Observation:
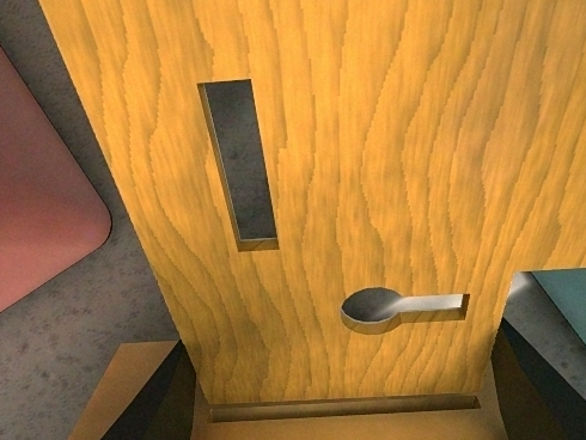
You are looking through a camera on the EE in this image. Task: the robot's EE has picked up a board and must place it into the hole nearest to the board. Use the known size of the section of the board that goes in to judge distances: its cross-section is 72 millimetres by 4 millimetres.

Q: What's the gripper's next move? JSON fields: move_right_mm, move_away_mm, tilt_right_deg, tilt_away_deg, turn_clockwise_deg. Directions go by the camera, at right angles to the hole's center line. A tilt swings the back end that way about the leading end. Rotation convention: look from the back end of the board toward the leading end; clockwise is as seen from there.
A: {"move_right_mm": 0.2, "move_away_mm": -2.2, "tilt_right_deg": 1, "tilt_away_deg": 10, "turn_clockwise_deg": -2}
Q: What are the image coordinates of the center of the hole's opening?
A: (343, 409)
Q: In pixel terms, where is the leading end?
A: (342, 392)
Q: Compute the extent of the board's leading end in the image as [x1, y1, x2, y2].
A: [209, 379, 479, 405]
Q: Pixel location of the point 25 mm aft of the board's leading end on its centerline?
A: (338, 329)
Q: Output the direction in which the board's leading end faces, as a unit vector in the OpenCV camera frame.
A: [0.08, 0.76, 0.65]
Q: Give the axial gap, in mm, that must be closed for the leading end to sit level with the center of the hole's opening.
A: 3.9 mm
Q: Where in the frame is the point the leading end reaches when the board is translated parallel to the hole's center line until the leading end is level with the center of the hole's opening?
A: (342, 402)
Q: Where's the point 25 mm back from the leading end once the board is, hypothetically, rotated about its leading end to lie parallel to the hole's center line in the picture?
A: (340, 317)
